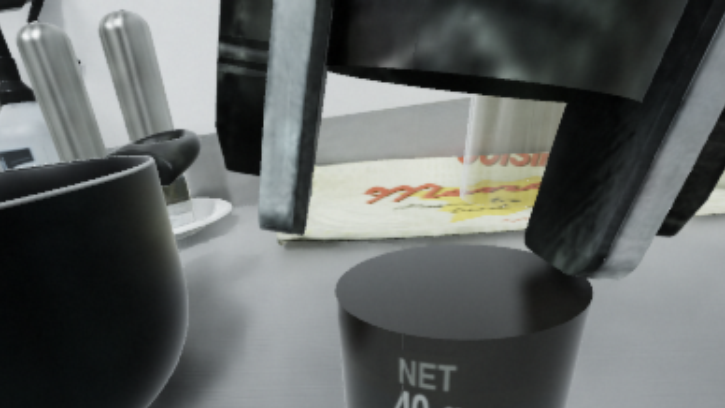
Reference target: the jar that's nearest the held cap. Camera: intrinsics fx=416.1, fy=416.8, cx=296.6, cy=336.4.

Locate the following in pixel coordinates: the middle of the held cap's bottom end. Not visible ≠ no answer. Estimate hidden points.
(466, 86)
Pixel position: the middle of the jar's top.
(451, 280)
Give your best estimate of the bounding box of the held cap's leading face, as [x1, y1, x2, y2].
[321, 65, 639, 105]
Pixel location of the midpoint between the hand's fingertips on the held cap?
(423, 251)
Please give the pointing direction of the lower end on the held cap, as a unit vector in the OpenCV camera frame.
[-0.11, 0.86, 0.50]
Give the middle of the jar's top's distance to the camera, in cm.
7.7 cm
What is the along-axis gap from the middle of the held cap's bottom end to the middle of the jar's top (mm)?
28.8
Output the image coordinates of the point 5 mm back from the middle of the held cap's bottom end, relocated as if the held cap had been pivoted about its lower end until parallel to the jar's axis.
(469, 42)
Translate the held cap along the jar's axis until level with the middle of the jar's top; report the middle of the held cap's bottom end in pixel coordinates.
(454, 281)
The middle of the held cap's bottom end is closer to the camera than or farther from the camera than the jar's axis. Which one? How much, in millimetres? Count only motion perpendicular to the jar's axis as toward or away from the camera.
0.5 mm closer
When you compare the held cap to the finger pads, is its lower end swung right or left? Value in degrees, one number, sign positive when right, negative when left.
1
